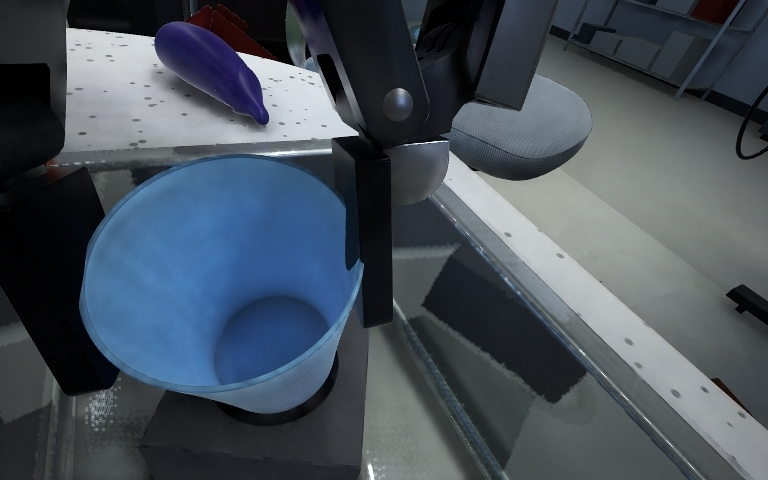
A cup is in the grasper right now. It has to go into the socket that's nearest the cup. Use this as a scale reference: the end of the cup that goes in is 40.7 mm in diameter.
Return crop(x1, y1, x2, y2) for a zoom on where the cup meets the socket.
crop(30, 80, 430, 480)
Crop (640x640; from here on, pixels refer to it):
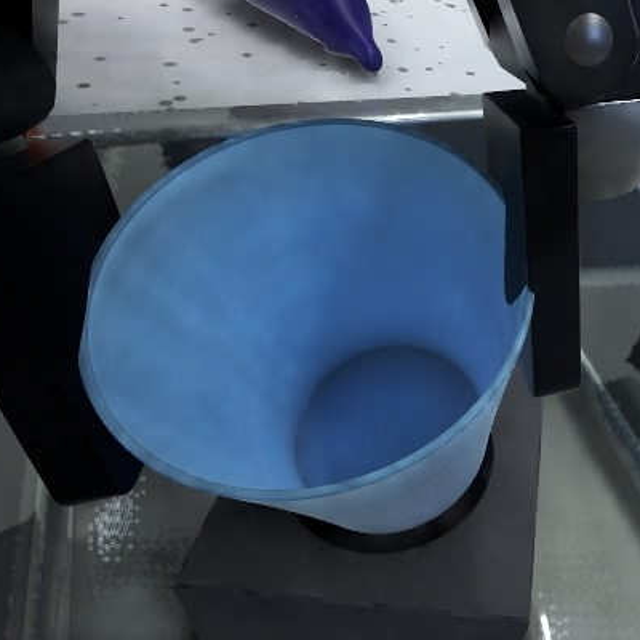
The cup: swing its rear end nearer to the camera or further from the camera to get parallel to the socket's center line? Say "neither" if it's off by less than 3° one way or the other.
further
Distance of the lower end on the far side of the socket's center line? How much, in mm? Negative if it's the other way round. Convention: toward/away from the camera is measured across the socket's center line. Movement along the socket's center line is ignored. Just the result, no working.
0.0
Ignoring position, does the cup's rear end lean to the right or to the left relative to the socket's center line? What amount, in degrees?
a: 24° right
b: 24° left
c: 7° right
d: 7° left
d
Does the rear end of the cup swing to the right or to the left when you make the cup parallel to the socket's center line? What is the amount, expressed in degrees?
7° right
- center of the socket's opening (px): (392, 451)
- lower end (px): (392, 432)
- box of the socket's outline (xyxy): [281, 372, 493, 553]
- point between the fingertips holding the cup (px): (356, 401)
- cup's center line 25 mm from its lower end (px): (375, 393)
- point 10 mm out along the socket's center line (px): (392, 424)
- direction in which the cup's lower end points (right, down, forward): [-0.12, 0.51, 0.85]
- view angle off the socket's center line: 32°
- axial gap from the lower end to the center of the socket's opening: 7.0 mm
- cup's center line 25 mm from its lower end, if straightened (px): (394, 353)
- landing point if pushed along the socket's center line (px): (392, 451)
